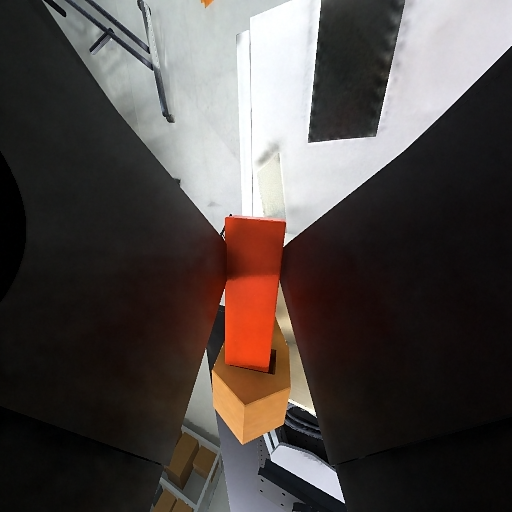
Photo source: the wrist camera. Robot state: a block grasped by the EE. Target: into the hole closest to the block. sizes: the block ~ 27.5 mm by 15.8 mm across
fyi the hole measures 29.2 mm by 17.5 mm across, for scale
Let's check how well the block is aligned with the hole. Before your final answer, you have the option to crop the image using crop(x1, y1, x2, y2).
crop(160, 210, 360, 410)
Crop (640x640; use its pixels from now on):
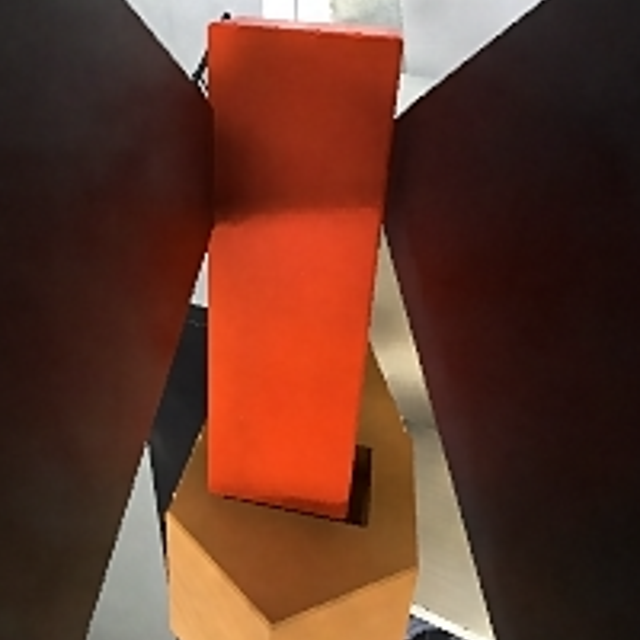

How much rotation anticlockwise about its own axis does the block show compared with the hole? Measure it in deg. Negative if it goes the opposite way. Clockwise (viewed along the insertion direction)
0

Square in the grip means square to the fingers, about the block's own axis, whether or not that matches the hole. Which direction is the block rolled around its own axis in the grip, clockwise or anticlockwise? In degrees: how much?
clockwise, 10°

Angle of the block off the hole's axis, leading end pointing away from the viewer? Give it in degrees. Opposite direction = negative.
-1

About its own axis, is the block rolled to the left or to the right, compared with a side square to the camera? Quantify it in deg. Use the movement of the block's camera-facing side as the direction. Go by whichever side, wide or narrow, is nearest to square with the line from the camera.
left, 8°
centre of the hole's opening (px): (301, 470)
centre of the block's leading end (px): (283, 470)
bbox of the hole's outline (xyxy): [220, 423, 372, 528]
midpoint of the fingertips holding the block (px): (297, 150)
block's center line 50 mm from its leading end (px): (296, 260)
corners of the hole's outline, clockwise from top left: (245, 423), (372, 447), (368, 528), (220, 496)
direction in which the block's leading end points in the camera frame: [-0.06, 0.95, 0.32]
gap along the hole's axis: 0.6 mm
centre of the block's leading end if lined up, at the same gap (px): (301, 468)
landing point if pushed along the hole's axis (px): (283, 472)
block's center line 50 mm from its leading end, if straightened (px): (296, 261)
